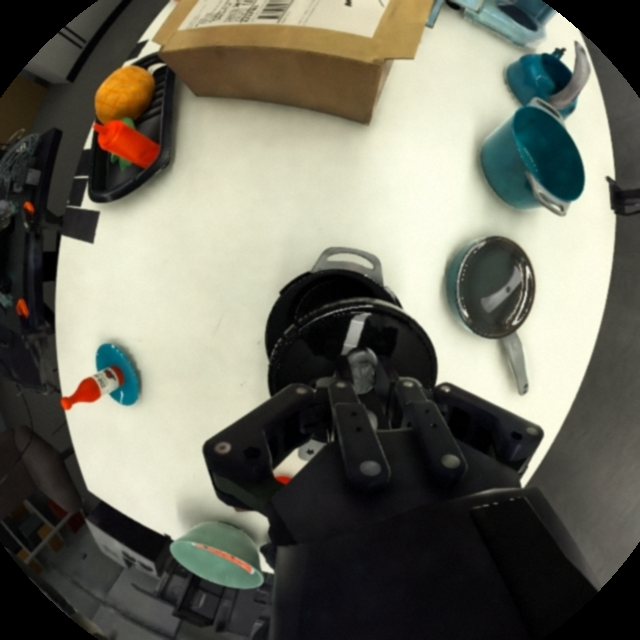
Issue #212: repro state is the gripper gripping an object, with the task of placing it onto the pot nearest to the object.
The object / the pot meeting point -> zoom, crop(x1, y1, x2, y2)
crop(180, 220, 520, 560)
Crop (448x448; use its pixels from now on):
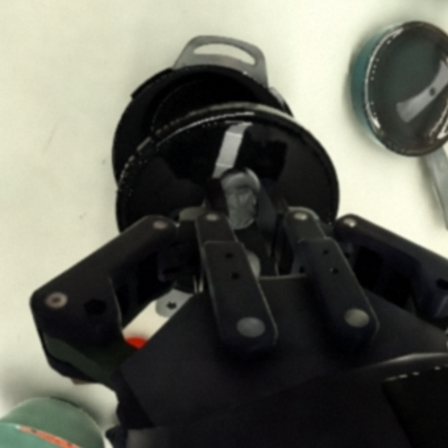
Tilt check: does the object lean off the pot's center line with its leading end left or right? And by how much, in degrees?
0°
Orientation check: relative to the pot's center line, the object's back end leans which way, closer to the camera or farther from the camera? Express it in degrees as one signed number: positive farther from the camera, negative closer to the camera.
10
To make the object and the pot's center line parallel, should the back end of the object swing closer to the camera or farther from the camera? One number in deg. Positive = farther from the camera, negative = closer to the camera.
-10
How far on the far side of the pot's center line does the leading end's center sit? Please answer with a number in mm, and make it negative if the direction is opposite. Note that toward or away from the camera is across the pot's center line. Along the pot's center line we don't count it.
23.6
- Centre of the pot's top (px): [205, 161]
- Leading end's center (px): [228, 208]
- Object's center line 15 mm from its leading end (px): [231, 224]
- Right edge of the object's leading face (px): [333, 192]
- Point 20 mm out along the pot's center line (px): [205, 170]
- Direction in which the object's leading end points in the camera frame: [0.01, -0.35, 0.94]
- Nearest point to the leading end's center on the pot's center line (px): [205, 171]
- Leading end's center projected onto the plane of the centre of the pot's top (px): [226, 195]
